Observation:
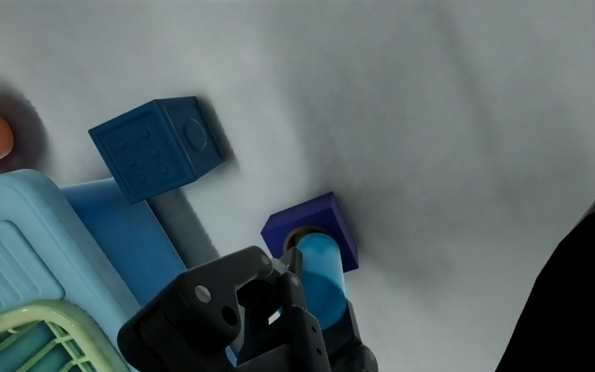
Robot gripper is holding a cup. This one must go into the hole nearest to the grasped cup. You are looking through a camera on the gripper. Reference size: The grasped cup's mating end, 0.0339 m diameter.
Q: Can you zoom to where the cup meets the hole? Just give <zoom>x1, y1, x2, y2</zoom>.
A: <zoom>250, 200, 370, 320</zoom>
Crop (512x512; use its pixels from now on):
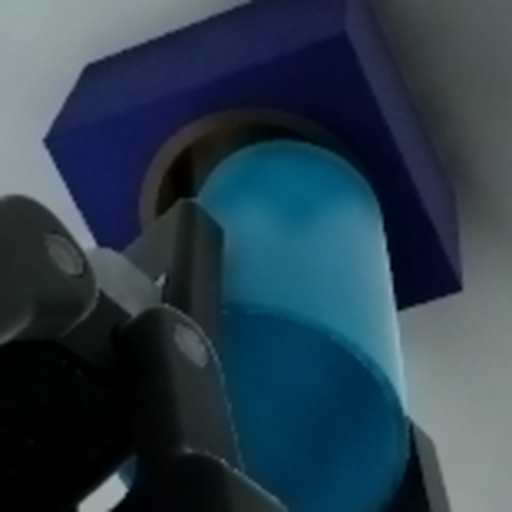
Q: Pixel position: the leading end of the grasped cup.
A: [289, 219]
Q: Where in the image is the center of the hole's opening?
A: [258, 218]
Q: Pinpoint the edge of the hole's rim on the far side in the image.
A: [243, 306]
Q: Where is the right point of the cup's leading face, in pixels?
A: [381, 238]
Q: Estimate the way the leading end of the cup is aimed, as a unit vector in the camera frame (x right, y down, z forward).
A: [0.15, -0.33, 0.93]
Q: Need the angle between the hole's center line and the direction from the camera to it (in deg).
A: 29.9°
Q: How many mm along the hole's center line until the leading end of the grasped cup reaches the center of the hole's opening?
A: 0.8 mm
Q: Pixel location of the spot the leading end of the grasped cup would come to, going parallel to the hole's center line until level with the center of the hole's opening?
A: [289, 217]
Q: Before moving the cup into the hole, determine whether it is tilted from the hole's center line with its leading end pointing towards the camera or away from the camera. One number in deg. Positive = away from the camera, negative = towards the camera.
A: -1.9
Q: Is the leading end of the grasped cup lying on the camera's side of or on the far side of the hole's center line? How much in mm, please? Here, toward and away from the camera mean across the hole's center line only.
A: camera's side, 1.3 mm
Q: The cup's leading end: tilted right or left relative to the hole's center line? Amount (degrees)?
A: right, 0.4°
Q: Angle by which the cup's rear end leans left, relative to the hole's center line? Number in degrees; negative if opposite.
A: 0.4
